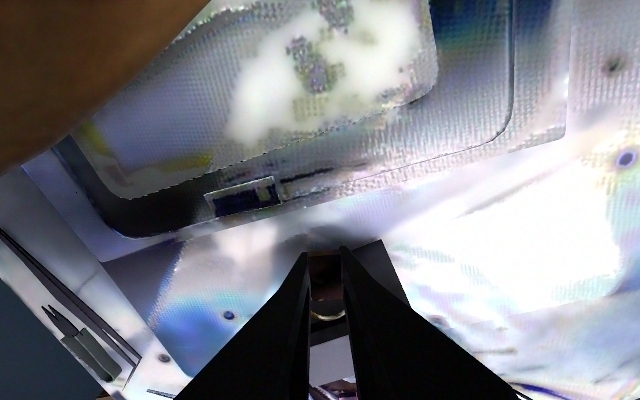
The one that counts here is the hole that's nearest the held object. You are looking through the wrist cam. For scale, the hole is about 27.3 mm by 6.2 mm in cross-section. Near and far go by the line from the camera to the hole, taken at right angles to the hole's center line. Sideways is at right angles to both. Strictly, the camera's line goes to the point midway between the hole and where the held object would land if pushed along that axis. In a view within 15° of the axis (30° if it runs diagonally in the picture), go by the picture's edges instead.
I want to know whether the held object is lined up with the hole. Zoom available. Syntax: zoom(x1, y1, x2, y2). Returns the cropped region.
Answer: zoom(230, 200, 400, 370)
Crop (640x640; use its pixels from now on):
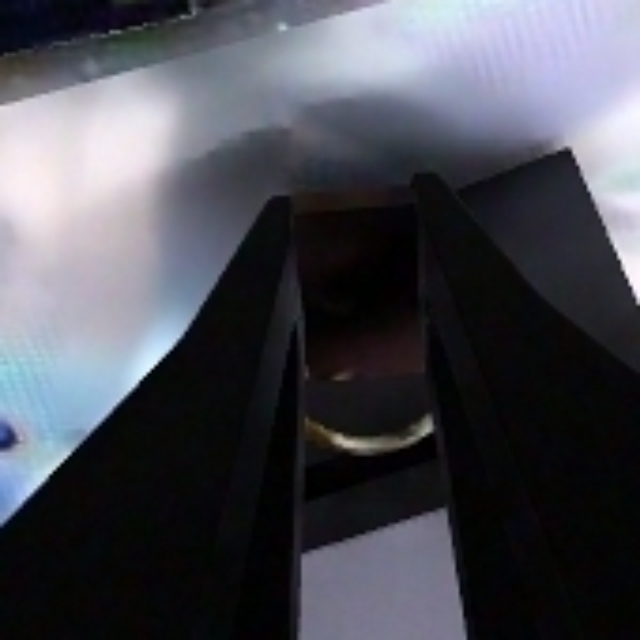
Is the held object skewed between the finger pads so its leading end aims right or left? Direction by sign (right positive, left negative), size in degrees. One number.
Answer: +1
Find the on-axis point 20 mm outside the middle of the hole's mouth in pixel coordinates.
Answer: (296, 369)
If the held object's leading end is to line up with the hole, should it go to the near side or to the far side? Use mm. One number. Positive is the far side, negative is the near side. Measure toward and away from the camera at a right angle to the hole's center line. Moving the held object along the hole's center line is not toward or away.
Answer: +2.7
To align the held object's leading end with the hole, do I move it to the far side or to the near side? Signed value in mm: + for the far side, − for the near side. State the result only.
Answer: +2.7
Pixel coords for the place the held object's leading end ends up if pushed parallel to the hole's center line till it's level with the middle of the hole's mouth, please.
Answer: (381, 465)
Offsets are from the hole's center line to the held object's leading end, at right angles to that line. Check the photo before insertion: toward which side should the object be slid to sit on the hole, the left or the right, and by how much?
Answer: The left, 3.1 mm
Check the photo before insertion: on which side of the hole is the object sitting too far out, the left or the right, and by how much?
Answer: The right, 3.1 mm
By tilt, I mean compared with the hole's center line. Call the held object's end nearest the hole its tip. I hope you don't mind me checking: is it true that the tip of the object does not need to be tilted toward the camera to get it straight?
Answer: No
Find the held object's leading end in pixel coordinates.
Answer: (373, 451)
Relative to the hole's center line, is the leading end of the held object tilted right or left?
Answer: Left
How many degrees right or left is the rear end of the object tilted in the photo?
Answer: 16° right.
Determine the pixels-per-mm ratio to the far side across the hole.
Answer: 5.1
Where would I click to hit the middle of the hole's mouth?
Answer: (356, 467)
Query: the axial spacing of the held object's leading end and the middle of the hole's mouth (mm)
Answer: 3.0
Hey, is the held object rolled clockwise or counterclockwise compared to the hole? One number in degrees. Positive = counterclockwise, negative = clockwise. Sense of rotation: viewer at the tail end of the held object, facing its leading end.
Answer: +1
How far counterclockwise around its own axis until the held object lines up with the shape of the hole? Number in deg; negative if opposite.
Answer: -1
